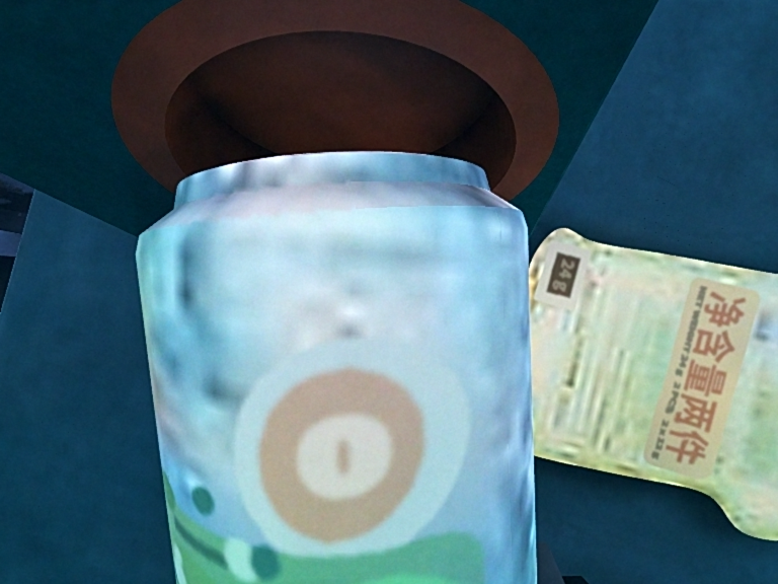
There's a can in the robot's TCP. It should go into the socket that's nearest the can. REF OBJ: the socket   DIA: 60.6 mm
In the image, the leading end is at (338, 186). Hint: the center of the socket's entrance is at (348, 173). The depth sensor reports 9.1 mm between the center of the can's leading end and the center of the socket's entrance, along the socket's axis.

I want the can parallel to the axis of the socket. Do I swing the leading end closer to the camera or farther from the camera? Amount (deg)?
farther, 19°

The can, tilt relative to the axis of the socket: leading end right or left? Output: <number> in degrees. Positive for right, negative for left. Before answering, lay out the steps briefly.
Leading end at (338, 186)
50 mm back along its center line: (361, 491)
If it were straight, that would be at (337, 552)
The difference has a component of 25.3 px right
At about 6.91 px/mm, that's 25.3 / 6.91 = 3.7 mm
Its tail end leans asin(3.7 / 50) = 4° that way, so its leading end points left
So: -4

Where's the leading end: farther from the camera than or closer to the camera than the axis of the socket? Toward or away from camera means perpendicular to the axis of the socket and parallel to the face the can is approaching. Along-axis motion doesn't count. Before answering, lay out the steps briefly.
Leading end at (338, 186), socket at (348, 173)
Gap along the axis ≈ 9.1 mm
Pushed straight in, it lands at (339, 135)
Its miss has a component of 37.9 px closer to the camera
Scale that way ≈ 3.33 px/mm
Offset = 37.9 / 3.33 = 11.4 mm
So: closer

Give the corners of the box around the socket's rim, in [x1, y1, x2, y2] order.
[165, 30, 515, 234]

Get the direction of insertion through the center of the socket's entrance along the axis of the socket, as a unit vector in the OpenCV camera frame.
[-0.03, -0.97, 0.24]
